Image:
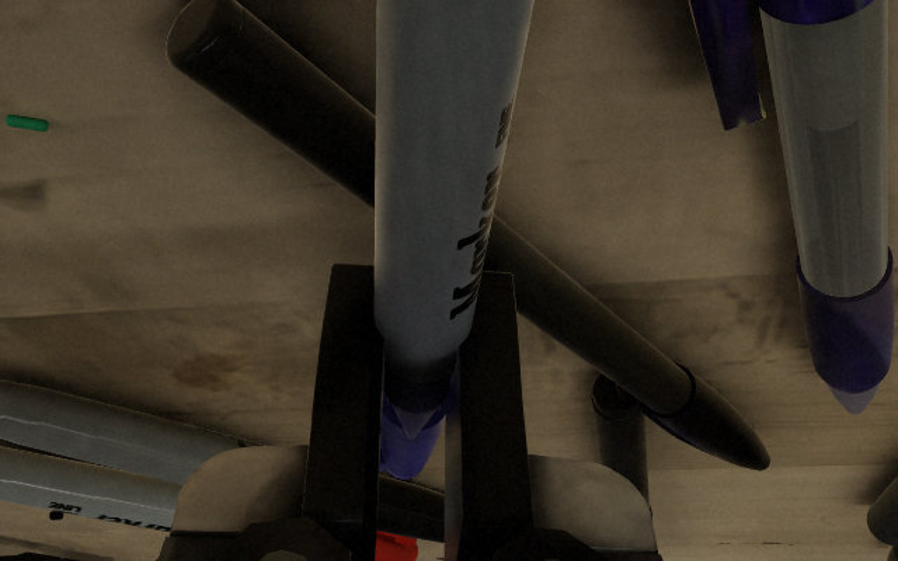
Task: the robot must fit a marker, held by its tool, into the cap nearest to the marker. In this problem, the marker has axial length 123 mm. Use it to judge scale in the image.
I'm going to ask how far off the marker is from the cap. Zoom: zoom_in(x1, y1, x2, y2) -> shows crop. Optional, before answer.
zoom_in(250, 261, 550, 561)
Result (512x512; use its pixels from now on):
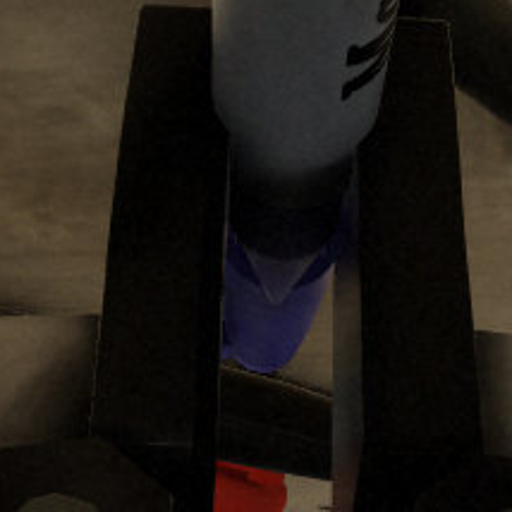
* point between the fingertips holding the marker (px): [288, 110]
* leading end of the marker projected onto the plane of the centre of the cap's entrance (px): [270, 329]
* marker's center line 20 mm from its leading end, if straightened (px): [286, 237]
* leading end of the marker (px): [275, 300]
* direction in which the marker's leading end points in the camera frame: [-0.07, 0.50, 0.86]
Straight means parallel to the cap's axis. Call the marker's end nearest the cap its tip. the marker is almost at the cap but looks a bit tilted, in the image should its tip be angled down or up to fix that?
its tip should be angled up.
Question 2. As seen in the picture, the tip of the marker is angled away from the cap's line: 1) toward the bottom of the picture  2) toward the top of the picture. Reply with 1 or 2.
1
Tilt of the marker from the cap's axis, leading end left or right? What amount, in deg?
0.5° right
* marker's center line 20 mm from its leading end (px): [284, 206]
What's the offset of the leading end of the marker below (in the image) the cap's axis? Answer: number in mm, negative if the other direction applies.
9.6
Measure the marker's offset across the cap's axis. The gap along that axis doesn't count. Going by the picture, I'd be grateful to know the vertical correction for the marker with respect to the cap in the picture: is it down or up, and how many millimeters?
Up, 9.6 mm
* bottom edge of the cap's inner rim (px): [281, 278]
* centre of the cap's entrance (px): [281, 230]
